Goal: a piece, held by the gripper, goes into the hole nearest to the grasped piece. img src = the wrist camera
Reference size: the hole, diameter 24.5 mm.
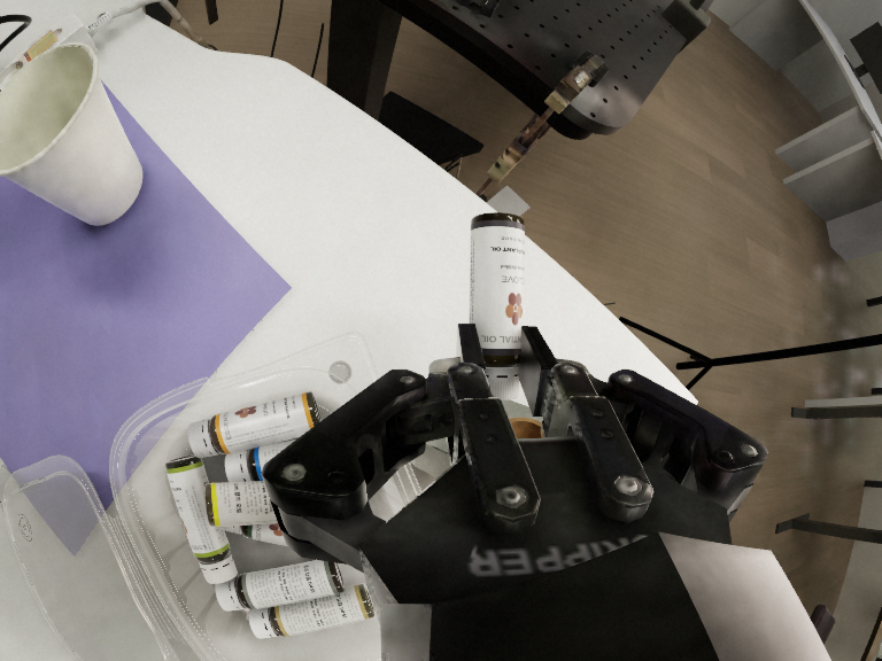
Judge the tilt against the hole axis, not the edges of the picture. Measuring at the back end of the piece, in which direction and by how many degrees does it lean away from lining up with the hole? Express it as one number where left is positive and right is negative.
+2°
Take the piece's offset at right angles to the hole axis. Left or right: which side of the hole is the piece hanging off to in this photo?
left
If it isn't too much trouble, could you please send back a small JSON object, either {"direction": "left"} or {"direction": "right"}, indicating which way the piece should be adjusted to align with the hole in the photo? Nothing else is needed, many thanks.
{"direction": "right"}
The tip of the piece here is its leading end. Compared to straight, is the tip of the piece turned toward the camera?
Yes
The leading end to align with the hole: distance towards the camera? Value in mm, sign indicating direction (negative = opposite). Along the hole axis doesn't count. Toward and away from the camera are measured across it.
-5.7
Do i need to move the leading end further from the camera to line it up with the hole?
yes
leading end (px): (494, 396)
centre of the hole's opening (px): (522, 436)
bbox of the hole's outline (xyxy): [497, 421, 547, 454]
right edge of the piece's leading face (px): (518, 397)
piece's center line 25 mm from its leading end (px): (495, 339)
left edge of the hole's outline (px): (497, 435)
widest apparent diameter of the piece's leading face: 49 px
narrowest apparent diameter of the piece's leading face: 9 px
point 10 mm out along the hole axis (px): (524, 421)
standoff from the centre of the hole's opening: 27.3 mm
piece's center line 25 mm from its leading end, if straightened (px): (496, 346)
